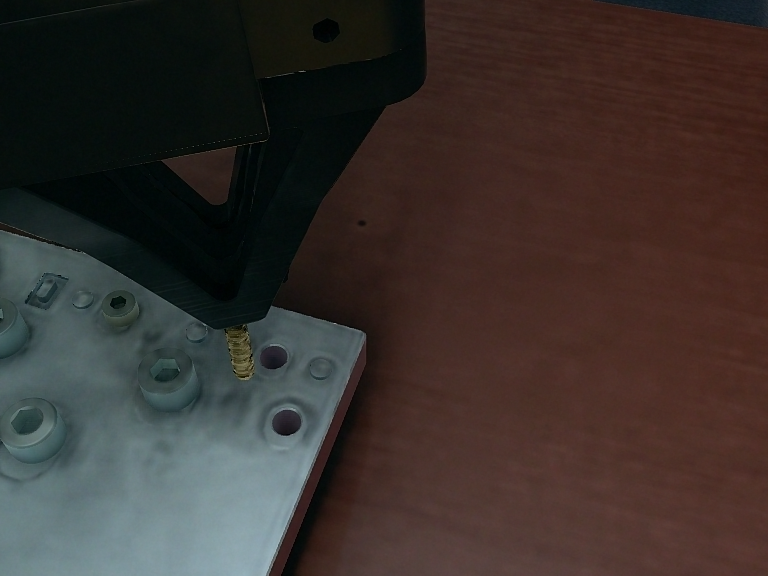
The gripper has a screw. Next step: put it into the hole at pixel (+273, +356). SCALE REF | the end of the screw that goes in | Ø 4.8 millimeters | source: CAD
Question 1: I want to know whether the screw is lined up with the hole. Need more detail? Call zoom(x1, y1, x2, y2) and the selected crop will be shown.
zoom(160, 280, 330, 450)
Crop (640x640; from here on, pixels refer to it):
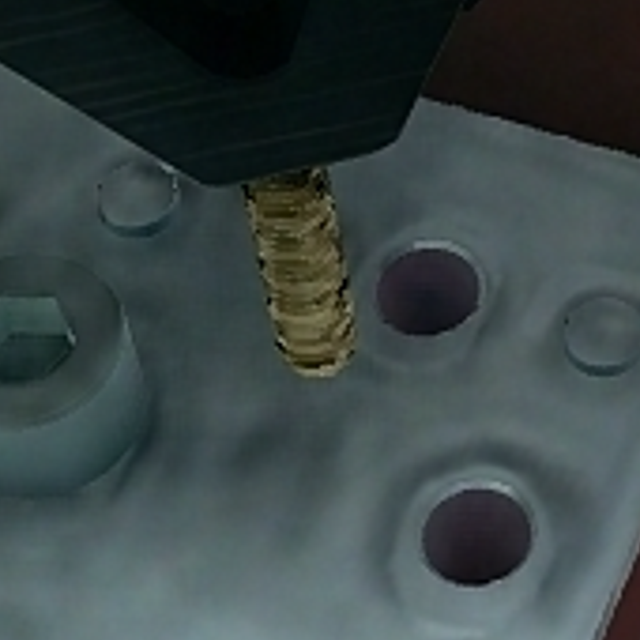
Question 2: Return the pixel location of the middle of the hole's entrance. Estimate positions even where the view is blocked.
(427,288)
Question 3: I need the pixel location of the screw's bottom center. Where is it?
(321,354)
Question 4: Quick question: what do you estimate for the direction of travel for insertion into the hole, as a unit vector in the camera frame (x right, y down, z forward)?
[-0.01, 0.60, 0.80]
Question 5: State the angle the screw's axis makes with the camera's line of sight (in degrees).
34
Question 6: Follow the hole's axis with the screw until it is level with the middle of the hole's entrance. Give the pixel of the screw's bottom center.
(328,385)
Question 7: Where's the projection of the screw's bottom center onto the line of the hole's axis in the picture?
(422,256)
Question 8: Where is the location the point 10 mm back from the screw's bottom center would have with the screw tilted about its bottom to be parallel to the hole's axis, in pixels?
(302,264)
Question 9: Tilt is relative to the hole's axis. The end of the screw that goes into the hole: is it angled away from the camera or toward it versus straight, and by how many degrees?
Toward the camera, 2°
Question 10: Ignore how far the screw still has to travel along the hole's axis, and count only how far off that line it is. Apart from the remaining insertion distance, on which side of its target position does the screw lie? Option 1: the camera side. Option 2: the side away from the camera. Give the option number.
1
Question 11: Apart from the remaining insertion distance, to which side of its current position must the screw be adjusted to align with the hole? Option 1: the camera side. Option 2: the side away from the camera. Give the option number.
2
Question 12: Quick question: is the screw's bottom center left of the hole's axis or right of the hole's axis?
left
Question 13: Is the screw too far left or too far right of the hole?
left
